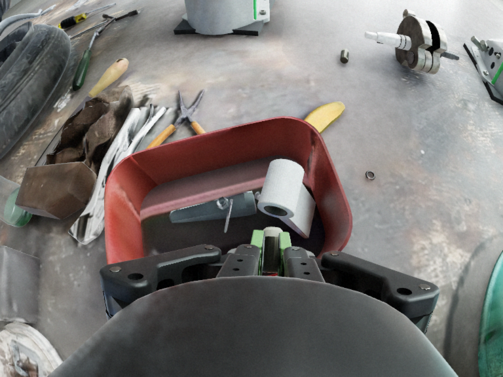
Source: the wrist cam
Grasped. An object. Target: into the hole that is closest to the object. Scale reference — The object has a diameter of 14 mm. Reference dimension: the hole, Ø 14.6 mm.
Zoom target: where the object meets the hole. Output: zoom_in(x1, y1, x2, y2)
zoom_in(210, 180, 310, 280)
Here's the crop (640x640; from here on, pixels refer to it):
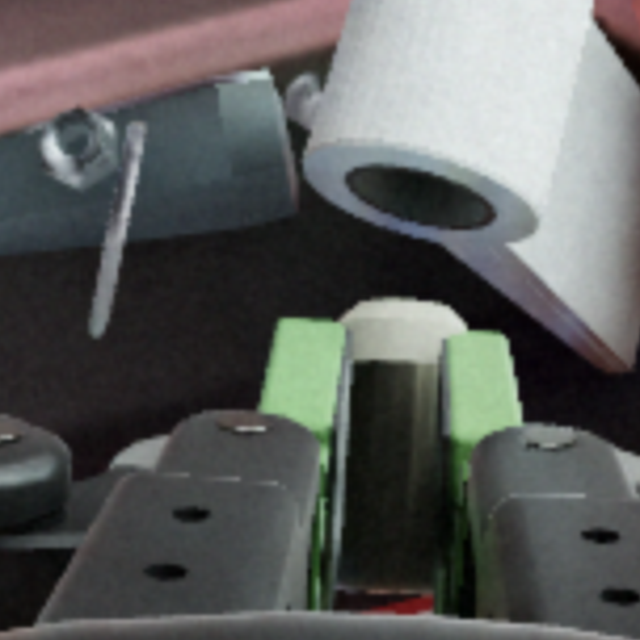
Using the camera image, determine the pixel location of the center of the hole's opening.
(420, 198)
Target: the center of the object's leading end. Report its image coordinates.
(403, 308)
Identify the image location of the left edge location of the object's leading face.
(342, 305)
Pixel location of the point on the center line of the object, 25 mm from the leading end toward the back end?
(389, 546)
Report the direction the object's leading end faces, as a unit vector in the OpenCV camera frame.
[0.07, -0.94, 0.33]
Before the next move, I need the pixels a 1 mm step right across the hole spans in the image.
9.2
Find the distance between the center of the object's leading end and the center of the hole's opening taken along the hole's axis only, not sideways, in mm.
13.1 mm
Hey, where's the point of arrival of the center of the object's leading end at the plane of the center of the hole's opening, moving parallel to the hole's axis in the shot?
(434, 196)
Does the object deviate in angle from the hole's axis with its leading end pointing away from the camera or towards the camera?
Towards
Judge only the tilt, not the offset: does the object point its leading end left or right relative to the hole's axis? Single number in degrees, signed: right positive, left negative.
-12
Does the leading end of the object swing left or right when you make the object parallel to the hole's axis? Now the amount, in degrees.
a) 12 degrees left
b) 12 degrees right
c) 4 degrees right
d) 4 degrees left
b
